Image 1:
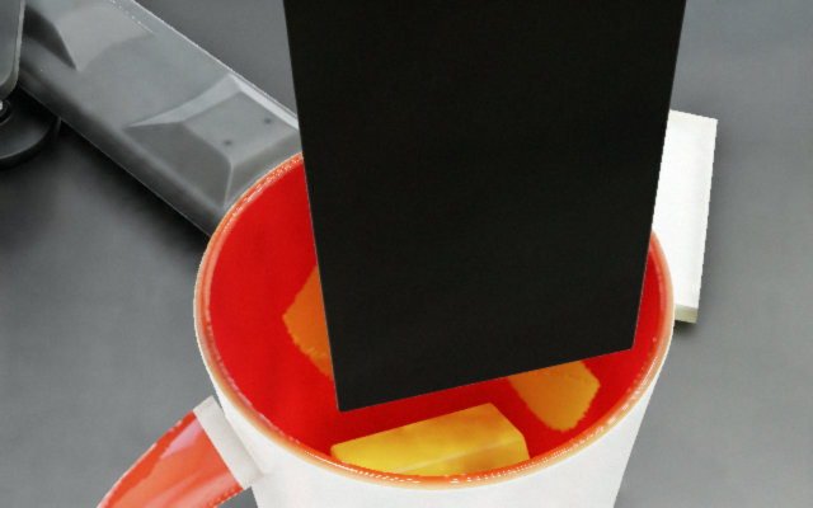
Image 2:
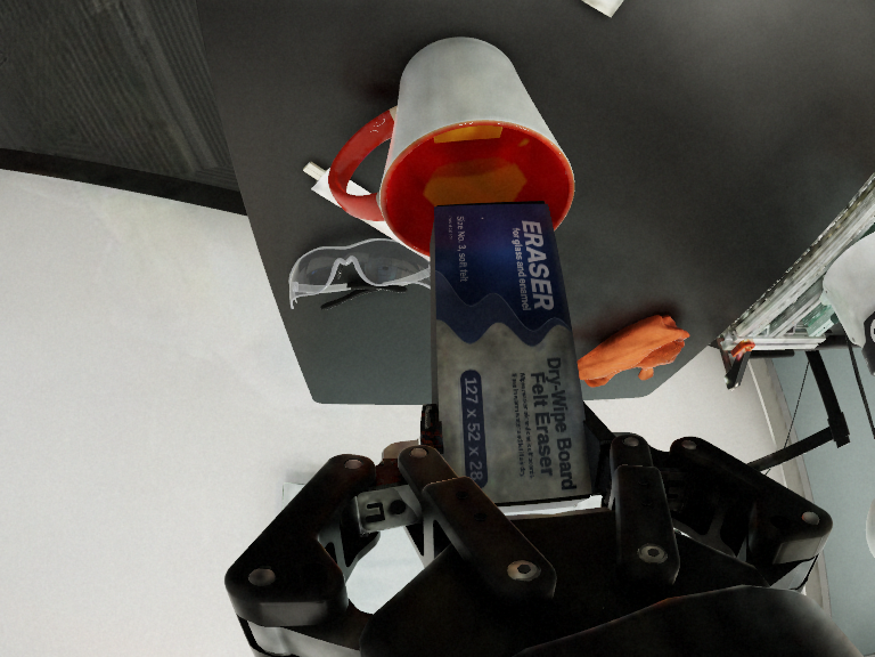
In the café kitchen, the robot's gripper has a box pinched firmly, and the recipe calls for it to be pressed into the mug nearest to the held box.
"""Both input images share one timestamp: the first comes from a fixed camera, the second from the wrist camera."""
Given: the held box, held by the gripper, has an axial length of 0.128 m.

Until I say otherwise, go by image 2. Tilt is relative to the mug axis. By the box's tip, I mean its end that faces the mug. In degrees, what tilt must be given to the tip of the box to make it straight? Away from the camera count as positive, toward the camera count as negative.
+2°

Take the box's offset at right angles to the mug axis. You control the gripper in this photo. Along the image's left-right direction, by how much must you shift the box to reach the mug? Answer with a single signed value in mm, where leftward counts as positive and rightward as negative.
+2 mm

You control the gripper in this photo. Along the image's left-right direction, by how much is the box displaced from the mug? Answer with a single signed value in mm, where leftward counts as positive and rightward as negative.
-2 mm

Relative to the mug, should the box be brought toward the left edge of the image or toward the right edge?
It should be brought toward the left edge.

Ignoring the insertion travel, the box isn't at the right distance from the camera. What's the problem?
It's too far from the camera.

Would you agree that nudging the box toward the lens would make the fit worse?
No

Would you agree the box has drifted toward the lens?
No
